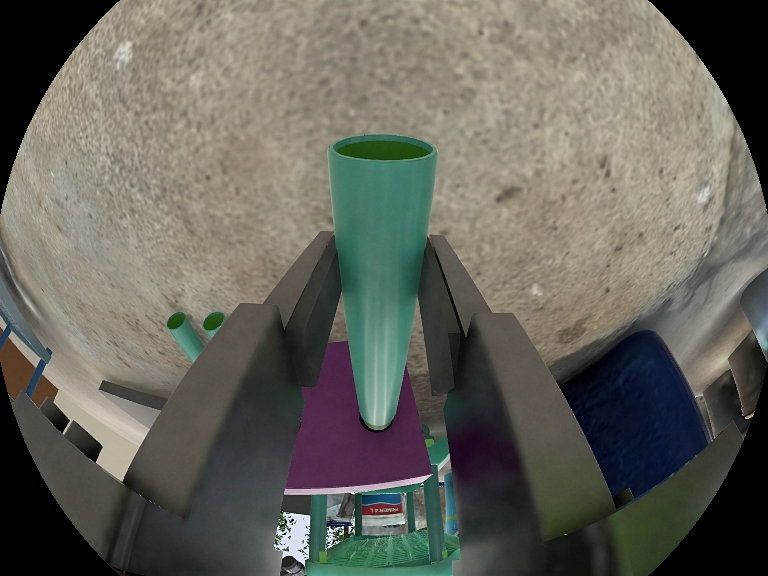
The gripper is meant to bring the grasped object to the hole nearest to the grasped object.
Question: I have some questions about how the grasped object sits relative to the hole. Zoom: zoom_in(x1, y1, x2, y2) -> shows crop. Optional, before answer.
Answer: zoom_in(320, 350, 430, 460)
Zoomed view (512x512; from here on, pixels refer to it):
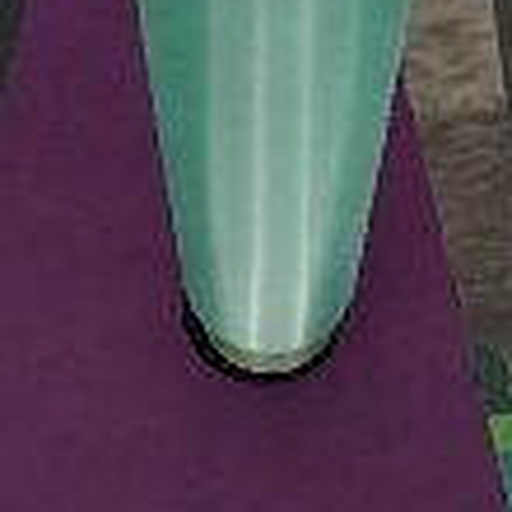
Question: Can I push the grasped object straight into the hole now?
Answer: Not yet. Swing the grasped object's rear end 4 degrees away from the viewer, pivoting on its leading end. Move the grasped object 1.7 mm away from the viewer. Then guide it straight in.
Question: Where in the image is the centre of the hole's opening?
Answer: (264,307)
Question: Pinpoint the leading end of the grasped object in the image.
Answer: (268,311)
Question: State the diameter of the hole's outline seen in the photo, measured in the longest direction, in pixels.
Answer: 168 px
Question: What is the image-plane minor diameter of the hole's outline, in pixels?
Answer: 150 px
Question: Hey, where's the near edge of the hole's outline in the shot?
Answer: (262,384)
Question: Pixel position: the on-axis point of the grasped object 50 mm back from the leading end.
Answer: (270,185)
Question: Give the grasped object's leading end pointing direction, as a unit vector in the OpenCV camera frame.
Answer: [-0.02, 0.70, 0.71]
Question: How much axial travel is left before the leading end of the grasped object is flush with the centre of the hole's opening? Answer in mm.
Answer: 2.5 mm
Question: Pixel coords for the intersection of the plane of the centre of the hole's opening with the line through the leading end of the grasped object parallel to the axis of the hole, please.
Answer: (268,317)
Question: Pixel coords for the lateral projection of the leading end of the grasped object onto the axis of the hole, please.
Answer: (264,301)
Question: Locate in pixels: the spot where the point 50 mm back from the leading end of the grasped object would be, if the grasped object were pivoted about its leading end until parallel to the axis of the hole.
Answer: (272,162)
